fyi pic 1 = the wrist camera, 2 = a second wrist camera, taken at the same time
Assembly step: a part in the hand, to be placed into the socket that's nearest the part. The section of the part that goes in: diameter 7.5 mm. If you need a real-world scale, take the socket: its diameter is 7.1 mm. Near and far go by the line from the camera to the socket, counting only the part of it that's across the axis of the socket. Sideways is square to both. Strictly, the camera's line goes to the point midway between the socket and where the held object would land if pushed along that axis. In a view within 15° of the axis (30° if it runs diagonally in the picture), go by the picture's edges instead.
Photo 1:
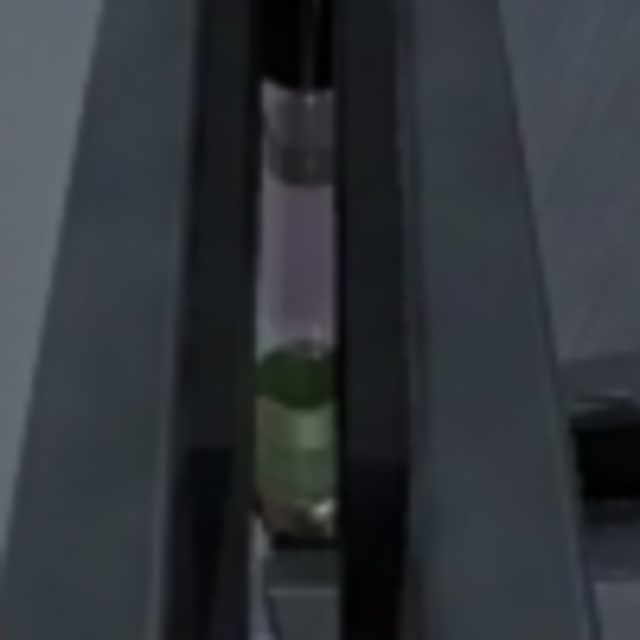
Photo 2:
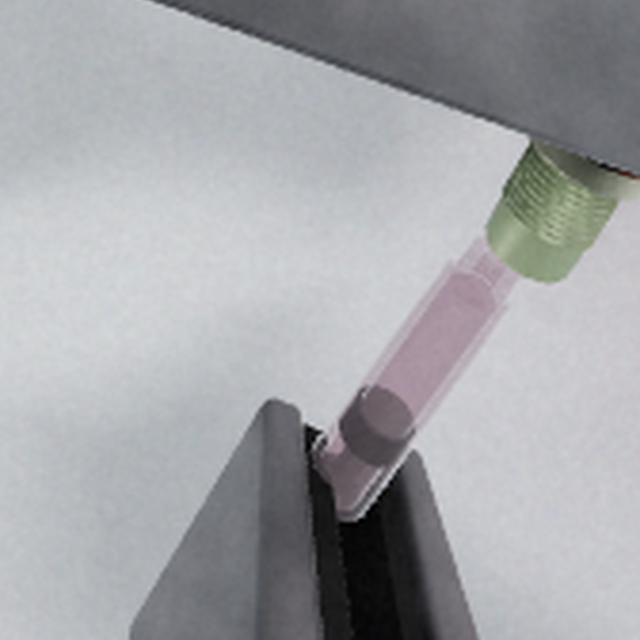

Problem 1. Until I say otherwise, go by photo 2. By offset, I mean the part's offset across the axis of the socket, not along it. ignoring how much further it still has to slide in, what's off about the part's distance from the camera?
it's too far
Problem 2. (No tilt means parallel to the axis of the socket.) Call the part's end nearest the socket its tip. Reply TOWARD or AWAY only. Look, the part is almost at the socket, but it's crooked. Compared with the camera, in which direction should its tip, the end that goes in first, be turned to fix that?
TOWARD
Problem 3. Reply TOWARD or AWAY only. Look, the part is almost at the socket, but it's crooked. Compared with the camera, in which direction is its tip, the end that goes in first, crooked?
AWAY
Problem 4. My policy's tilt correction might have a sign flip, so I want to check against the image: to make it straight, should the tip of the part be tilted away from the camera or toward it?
The tip should be tilted toward the camera.
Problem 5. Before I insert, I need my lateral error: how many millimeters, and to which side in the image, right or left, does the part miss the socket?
2 mm, left
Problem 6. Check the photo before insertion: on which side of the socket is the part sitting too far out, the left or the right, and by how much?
The left, 2 mm
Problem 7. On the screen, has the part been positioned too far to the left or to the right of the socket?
It has been positioned too far to the left.
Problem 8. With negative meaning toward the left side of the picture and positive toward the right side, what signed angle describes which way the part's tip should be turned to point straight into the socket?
-4°
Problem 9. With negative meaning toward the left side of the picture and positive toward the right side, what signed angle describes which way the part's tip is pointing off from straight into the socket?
+4°
